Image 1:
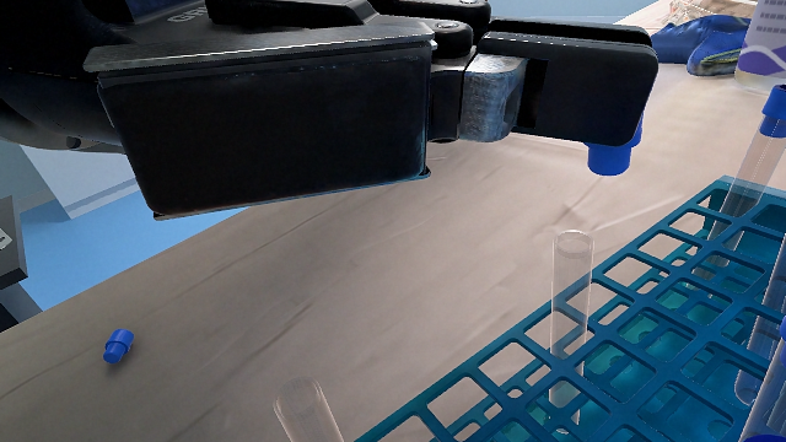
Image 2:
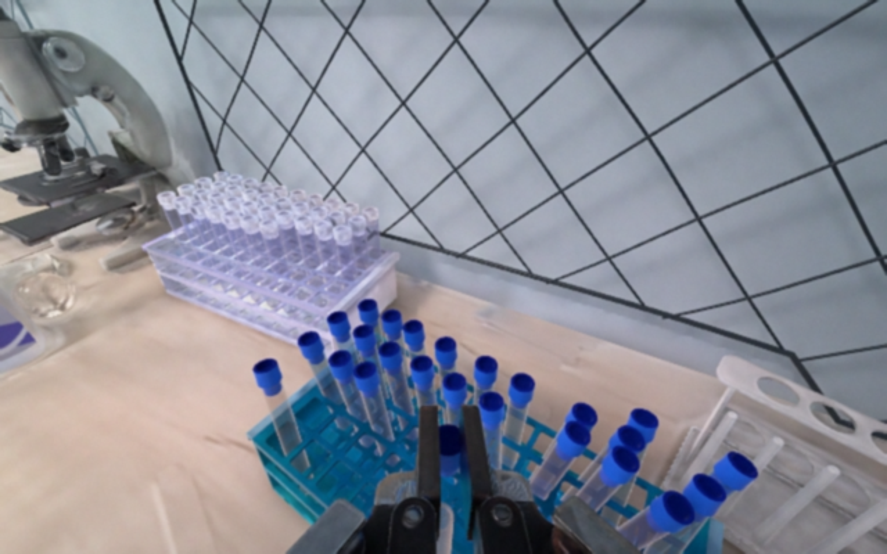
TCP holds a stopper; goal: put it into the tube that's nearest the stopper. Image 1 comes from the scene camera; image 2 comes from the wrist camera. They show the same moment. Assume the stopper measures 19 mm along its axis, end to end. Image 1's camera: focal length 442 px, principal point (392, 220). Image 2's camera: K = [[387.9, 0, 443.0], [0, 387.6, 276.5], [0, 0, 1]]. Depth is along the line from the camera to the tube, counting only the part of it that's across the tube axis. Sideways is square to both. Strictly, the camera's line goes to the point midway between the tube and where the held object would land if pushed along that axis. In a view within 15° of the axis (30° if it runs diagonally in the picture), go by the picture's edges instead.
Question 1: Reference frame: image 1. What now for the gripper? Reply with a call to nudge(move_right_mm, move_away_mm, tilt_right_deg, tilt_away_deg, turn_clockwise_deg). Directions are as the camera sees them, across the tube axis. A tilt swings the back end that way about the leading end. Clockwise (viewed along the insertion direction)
nudge(-7.6, 2.2, 0, 0, 0)
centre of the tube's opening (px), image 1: (573, 241)
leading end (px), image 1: (607, 167)
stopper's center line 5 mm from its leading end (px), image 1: (609, 150)
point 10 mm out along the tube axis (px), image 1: (574, 214)
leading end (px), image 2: (446, 466)
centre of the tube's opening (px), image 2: (439, 516)
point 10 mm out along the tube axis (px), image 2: (440, 505)
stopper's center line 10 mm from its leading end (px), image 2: (447, 452)
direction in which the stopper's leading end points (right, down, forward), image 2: [-0.03, 0.81, 0.58]
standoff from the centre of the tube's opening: 26.8 mm
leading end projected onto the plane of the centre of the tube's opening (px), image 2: (444, 497)
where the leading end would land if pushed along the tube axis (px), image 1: (600, 247)
